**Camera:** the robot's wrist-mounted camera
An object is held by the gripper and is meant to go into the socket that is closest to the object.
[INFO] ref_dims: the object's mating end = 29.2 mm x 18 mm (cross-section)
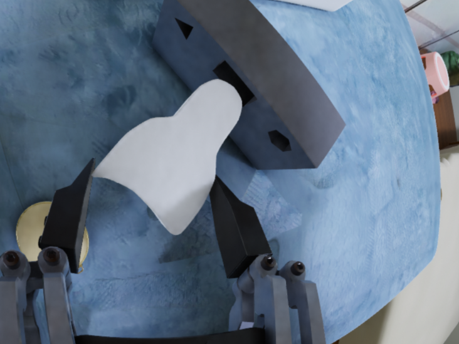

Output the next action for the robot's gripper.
Swing the object's back end 8° toward the top of the picture, pivoting on its leading end. Then push it straight in.
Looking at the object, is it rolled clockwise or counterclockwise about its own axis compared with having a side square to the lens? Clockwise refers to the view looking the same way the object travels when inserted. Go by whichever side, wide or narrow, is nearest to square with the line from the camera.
Clockwise
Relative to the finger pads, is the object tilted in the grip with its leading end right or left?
Right
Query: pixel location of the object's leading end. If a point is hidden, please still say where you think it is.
(227, 90)
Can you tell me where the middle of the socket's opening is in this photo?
(234, 84)
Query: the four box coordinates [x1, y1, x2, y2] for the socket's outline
[212, 58, 257, 107]
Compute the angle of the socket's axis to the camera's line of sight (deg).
59°
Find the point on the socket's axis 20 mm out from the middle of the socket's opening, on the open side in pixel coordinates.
(212, 103)
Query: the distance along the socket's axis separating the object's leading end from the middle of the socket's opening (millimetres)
6.8 mm
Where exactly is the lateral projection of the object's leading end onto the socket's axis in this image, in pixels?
(226, 90)
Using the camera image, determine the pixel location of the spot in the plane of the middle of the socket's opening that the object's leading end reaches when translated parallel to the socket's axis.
(234, 84)
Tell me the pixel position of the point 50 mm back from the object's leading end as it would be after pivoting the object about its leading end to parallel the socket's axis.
(165, 144)
